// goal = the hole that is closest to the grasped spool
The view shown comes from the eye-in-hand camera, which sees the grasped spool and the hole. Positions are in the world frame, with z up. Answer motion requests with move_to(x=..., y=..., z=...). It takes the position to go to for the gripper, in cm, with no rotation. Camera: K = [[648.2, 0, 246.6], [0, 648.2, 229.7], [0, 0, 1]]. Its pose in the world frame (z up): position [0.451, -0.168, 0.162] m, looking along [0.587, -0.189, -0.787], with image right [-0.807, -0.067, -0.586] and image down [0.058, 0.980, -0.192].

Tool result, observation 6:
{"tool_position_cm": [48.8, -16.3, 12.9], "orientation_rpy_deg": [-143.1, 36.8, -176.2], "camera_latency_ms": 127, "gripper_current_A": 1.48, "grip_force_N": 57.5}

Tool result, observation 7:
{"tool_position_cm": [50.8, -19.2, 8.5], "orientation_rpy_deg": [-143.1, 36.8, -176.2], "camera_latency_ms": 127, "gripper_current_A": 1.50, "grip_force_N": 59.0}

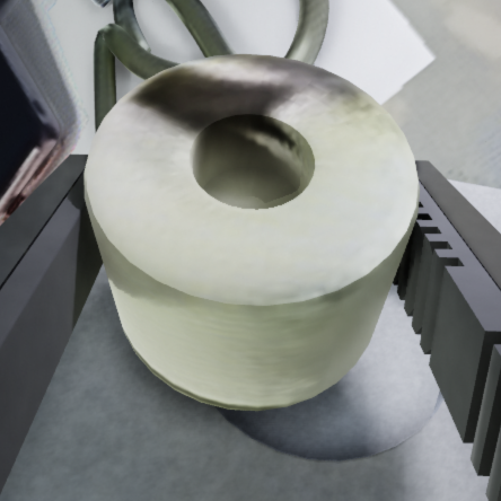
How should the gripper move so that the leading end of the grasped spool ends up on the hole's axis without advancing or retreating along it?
move_to(x=49.8, y=-19.0, z=7.9)
